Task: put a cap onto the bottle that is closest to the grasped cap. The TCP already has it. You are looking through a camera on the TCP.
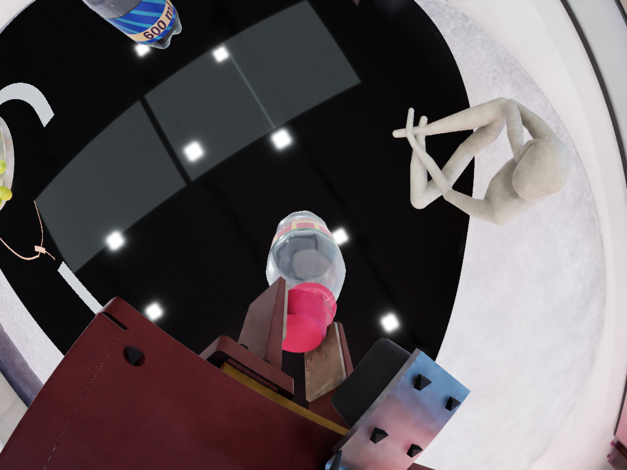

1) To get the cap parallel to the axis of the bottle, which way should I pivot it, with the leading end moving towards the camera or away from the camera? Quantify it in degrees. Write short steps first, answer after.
Leading end at (298, 311)
10 mm back along its center line: (295, 325)
If it were straight, that would be at (298, 321)
The difference has a component of 5.2 px away from the camera
At about 1.79 px/mm, that's 5.2 / 1.79 = 2.9 mm
Its rear end leans asin(2.9 / 10) = 17° that way, so its leading end points towards the camera
Answer: Away, 17°
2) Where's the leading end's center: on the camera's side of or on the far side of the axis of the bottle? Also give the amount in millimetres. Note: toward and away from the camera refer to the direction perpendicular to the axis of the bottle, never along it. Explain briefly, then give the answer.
Leading end at (298, 311), bottle at (311, 320)
Gap along the axis ≈ 7.6 mm
Pushed straight on, it lands at (298, 305)
Its miss has a component of 15.9 px towards the camera
Scale that way ≈ 1.64 px/mm
Offset = 15.9 / 1.64 = 9.7 mm
Answer: Camera's side, 9.7 mm
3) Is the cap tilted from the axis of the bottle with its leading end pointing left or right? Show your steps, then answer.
Leading end at (298, 311)
10 mm back along its center line: (295, 325)
If it were straight, that would be at (298, 321)
The difference has a component of 3.9 px left
At about 2.06 px/mm, that's 3.9 / 2.06 = 1.9 mm
Its rear end leans asin(1.9 / 10) = 11° that way, so its leading end points right
Answer: Right
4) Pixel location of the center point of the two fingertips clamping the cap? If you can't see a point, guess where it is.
(296, 316)
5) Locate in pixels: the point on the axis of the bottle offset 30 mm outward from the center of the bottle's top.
(314, 350)
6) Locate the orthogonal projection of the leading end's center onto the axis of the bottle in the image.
(311, 327)
